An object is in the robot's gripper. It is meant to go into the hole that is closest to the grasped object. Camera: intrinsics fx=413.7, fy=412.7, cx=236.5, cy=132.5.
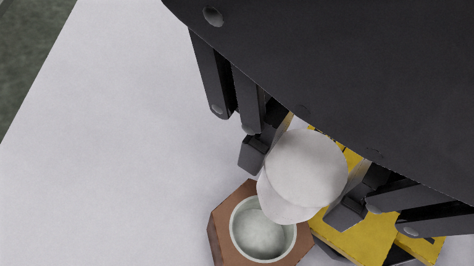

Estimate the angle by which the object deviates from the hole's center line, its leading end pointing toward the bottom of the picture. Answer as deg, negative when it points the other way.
-1

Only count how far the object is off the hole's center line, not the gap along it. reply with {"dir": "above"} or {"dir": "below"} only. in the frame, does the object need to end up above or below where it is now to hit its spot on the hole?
{"dir": "below"}
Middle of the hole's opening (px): (263, 227)
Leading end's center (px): (287, 193)
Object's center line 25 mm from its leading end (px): (306, 167)
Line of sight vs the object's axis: 23 degrees
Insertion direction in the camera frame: [-0.13, 0.46, 0.88]
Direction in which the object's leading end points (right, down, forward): [-0.11, 0.45, 0.89]
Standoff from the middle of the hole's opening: 16.4 mm
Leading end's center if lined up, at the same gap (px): (272, 215)
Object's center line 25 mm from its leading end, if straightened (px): (307, 166)
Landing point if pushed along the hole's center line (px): (277, 207)
